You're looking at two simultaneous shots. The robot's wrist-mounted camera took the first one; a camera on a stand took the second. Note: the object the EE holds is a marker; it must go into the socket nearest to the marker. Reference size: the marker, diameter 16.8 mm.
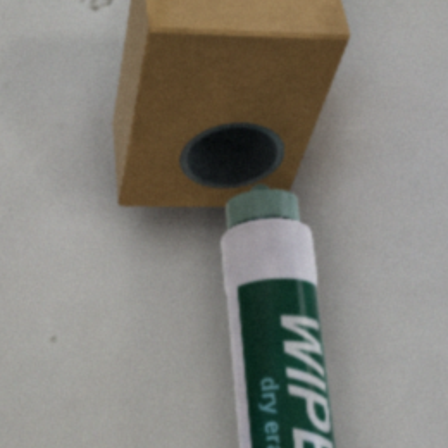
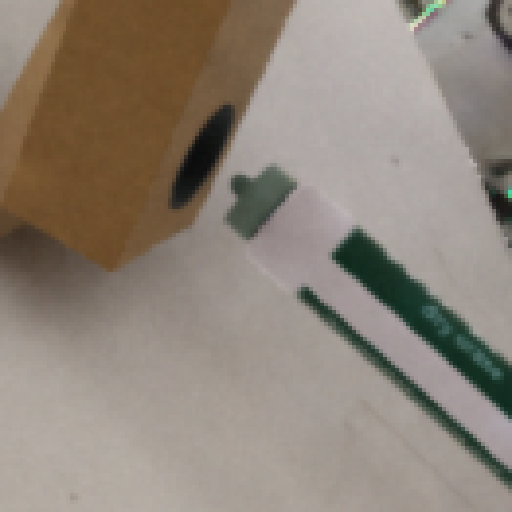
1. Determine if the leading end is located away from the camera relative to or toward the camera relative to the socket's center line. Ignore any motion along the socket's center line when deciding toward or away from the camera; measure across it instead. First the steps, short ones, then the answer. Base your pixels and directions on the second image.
The second image: leading end at [232, 177], socket at [202, 157]
The first image: leading end at [259, 184], socket at [232, 156]
Let g be the gap along the axis, d the offset away from the second image's camera, and s the offset downward in the second image
s ≈ 0.6 mm
In the second image it looks 6.0 mm out along the axis: 0.97 g + 0.25 d = 6.0
In the first image it looks 4.3 mm across the axis (right is positive): 0.82 d - 0.57 s = 4.3
Solving: g = 4.7 mm, d = 5.7 mm
=> Away
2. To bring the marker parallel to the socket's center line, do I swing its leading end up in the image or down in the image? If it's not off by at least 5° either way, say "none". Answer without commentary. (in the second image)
Down
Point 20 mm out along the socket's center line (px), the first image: [246, 245]
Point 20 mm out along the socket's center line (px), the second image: [308, 215]
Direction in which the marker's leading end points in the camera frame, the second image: [-0.73, -0.66, 0.16]
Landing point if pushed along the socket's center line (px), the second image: [208, 164]
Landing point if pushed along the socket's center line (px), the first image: [256, 164]
